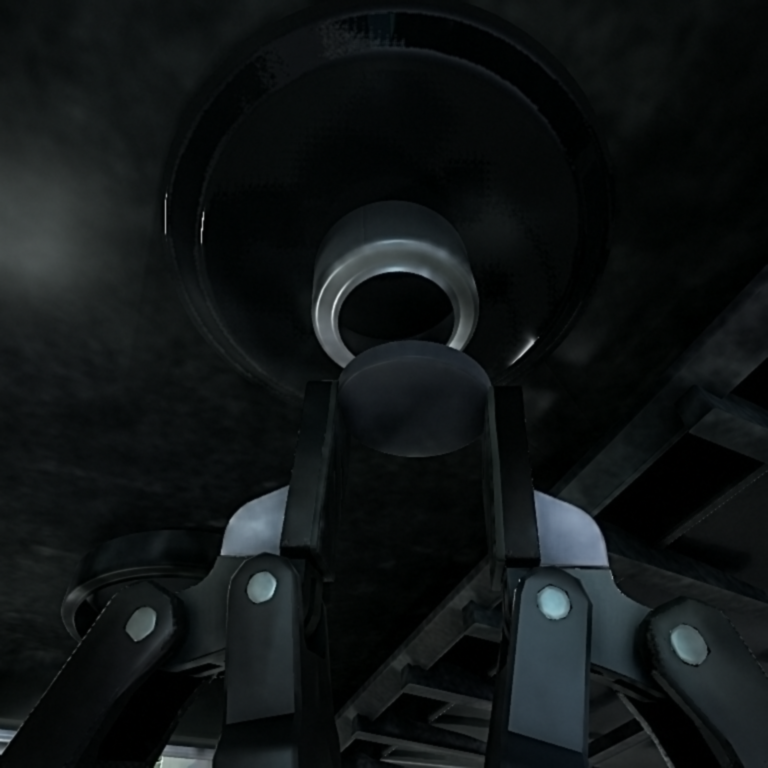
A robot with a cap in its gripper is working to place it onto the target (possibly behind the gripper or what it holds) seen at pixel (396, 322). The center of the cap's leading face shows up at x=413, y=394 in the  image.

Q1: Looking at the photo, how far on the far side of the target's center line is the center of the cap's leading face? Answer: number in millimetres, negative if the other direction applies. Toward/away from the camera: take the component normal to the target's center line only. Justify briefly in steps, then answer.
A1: Leading end at x=413, y=394, target at x=396, y=322
Gap along the axis ≈ 27.0 mm
Pushed straight on, it lands at x=405, y=328
Its miss has a component of 6.1 px away from the camera
Scale that way ≈ 3.19 px/mm
Offset = 6.1 / 3.19 = 1.9 mm
Answer: 1.9
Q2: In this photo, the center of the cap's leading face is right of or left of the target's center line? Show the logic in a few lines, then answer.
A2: Leading end at x=413, y=394, target at x=396, y=322
Gap along the axis ≈ 27.0 mm
Pushed straight on, it lands at x=405, y=328
Its miss has a component of 7.7 px right
Scale that way ≈ 3.8 px/mm
Offset = 7.7 / 3.8 = 2.0 mm
Answer: right
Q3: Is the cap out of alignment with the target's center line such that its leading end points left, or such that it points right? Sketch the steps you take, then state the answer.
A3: Leading end at x=413, y=394
10 mm back along its center line: x=412, y=429
If it were straight, that would be at x=417, y=424
The difference has a component of 5.8 px left
At about 4.73 px/mm, that's 5.8 / 4.73 = 1.2 mm
Its back end leans asin(1.2 / 10) = 7° that way, so its leading end points right
Answer: right
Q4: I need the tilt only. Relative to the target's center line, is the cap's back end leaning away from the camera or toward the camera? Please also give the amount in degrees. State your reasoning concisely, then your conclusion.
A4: If it were straight, the cap would be seen about 41° from end-on
It's seen about 49° from end-on
Its back end leans 49 - 41 = 8° away from the camera, so its leading end points toward the camera
Answer: away, 8°
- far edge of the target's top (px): x=402, y=371
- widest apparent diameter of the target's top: 124 px
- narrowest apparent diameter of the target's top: 104 px
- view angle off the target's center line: 33°
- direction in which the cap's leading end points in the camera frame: [0.06, -0.75, 0.66]
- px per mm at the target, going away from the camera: 3.2
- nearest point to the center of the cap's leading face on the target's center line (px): x=404, y=388
